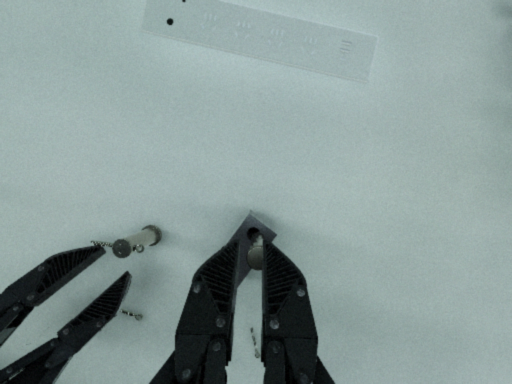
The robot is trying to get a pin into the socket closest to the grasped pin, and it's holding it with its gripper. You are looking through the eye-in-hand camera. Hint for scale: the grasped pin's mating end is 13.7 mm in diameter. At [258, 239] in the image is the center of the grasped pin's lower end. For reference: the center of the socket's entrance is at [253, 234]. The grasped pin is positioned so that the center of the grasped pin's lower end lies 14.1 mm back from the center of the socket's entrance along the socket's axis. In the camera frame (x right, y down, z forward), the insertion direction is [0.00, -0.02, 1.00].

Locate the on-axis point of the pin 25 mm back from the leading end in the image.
[258, 245]
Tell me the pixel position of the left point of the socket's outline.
[246, 234]
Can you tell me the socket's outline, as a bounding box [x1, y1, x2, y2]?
[246, 227, 260, 240]
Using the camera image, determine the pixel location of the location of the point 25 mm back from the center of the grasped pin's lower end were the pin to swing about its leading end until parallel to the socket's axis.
[258, 245]
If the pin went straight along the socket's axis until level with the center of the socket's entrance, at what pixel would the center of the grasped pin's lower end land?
[258, 235]
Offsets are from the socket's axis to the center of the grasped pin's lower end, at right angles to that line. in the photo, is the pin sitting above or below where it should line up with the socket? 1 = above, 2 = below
2
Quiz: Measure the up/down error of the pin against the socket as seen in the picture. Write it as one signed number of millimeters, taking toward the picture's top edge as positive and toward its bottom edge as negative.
-2 mm
